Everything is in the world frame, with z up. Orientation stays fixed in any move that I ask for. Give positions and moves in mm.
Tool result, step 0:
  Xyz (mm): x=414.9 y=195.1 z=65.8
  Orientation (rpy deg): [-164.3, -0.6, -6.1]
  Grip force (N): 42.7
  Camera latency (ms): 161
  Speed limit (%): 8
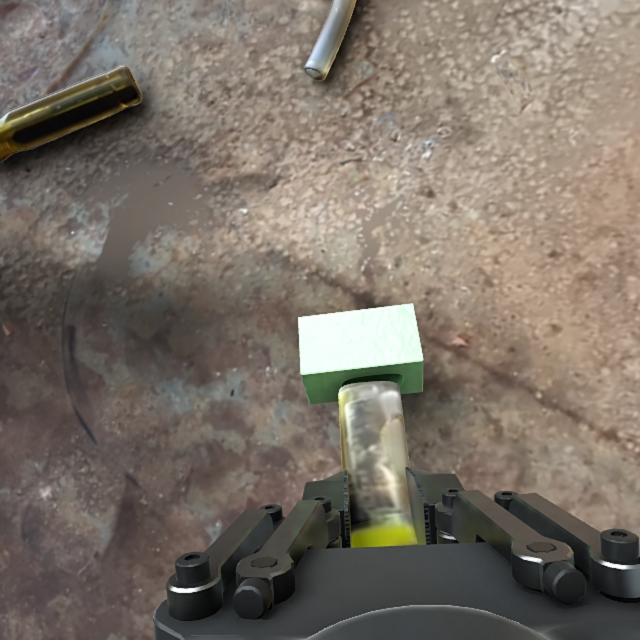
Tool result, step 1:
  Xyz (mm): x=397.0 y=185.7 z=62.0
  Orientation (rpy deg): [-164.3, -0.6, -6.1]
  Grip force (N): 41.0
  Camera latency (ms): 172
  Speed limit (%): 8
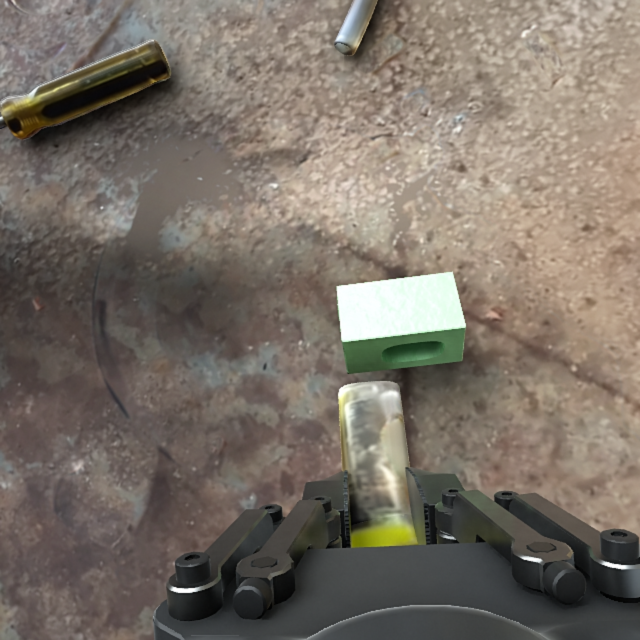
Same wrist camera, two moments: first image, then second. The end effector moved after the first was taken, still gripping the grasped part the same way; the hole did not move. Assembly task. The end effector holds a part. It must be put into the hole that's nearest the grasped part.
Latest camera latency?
172 ms
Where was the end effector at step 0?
x=414.9 y=195.1 z=65.8
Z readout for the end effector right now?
62.0 mm
